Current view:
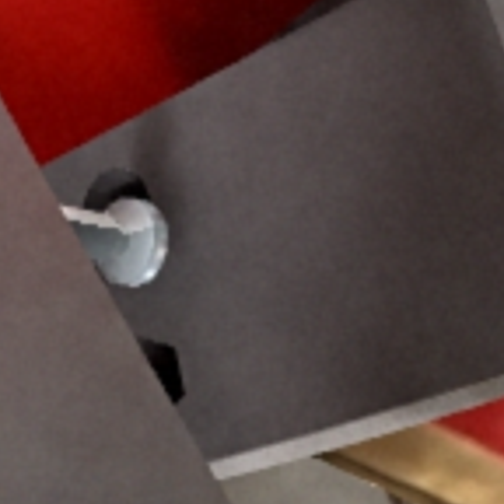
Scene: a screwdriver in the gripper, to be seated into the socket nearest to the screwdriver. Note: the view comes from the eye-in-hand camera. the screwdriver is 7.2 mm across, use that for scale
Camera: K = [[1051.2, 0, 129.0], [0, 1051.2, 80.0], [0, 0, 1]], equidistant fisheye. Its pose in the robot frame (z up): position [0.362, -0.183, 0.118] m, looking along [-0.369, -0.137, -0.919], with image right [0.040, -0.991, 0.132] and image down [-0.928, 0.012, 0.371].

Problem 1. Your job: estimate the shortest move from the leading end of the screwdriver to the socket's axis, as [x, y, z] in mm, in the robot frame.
[1.1, 1.9, -3.7]
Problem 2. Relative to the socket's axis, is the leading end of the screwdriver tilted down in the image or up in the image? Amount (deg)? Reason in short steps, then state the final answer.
Leading end at (140, 243)
10 mm back along its center line: (47, 227)
If it were straight, that would be at (55, 230)
The difference has a component of 1.5 px up in the image
At about 13.09 px/mm, that's 1.5 / 13.09 = 0.1 mm
Its rear end leans asin(0.1 / 10) = 1° that way, so its leading end points down in the image
Answer: down, 1 degree
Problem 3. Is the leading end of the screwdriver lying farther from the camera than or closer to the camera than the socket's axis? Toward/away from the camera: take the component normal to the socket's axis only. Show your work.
Leading end at (140, 243), socket at (114, 212)
Gap along the axis ≈ 0.3 mm
Pushed straight in, it lands at (142, 244)
Its miss has a component of 32.3 px closer to the camera
Scale that way ≈ 8.95 px/mm
Offset = 32.3 / 8.95 = 3.6 mm
Answer: closer
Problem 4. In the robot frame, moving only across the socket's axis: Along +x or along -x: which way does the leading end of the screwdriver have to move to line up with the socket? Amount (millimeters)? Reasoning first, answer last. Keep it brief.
Move down in the image ≈ -2.3 mm, along [-0.86, 0.20, 0.47]
Move farther from the camera ≈ 3.6 mm, along [-0.25, 0.64, -0.72]
x: -2.3 × -0.86 + 3.6 × -0.25 = 1.1 mm
Answer: +x, 1.1 mm
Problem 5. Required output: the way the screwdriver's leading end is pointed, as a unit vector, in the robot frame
[-0.43, -0.79, -0.43]
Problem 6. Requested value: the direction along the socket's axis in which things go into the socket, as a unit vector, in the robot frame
[-0.44, -0.74, -0.51]
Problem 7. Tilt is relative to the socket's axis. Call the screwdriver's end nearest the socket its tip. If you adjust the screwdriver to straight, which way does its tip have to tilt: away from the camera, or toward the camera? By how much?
Away from the camera, 5 degrees
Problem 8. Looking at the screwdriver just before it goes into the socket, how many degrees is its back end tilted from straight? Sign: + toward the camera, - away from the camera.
-5°
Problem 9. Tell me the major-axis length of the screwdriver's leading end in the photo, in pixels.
85 px
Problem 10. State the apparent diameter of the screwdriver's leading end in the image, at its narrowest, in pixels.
59 px
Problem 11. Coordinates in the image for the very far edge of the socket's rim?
(81, 206)
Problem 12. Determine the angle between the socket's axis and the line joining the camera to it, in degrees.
42 degrees
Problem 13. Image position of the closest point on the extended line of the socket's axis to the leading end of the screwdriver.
(112, 211)
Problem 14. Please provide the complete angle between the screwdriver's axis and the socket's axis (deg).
5 degrees
